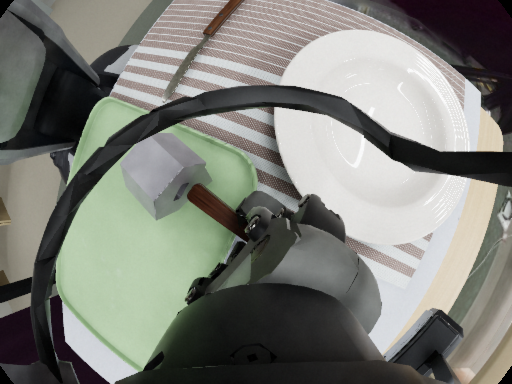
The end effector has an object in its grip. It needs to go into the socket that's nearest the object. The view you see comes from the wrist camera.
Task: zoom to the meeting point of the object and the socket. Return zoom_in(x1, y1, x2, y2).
zoom_in(160, 140, 270, 250)
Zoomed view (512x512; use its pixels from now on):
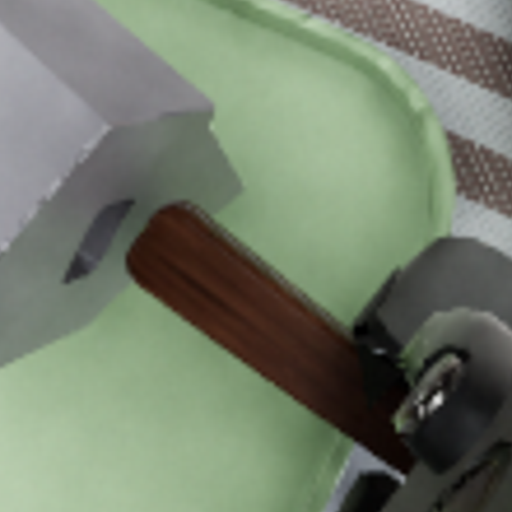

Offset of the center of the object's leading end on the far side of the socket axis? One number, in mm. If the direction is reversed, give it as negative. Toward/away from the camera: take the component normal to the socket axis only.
4.2

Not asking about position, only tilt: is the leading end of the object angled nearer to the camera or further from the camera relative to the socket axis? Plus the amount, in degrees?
12 degrees nearer

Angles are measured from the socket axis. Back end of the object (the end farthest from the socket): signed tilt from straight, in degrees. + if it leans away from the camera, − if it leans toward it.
12°

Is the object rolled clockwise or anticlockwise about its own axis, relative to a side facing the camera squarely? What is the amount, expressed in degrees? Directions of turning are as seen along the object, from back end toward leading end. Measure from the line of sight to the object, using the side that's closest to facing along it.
21 degrees anticlockwise

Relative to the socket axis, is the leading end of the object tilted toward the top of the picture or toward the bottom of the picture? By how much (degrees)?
5 degrees down
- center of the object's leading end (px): (145, 228)
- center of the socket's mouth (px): (97, 241)
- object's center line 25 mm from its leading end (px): (260, 316)
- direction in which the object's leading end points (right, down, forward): [-0.79, -0.61, -0.12]
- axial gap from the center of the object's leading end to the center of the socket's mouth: 3.4 mm
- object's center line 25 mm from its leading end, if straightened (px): (251, 323)
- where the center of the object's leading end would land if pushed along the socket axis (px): (132, 215)
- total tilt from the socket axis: 13 degrees
